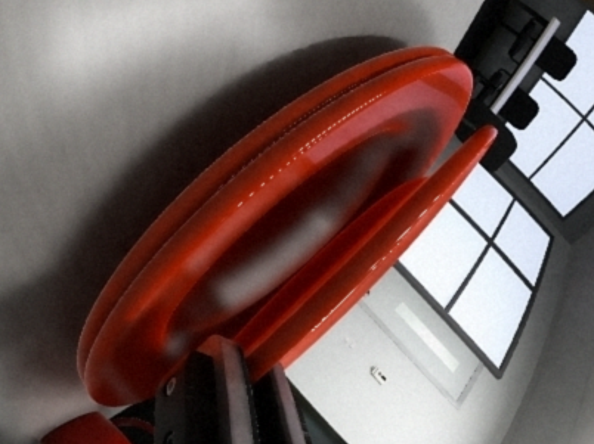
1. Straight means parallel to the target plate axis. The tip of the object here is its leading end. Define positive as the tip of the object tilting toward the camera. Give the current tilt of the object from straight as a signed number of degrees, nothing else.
-2
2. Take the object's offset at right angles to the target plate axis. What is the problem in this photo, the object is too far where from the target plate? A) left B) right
A
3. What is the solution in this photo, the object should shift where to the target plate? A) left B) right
B
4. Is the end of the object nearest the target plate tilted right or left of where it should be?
left
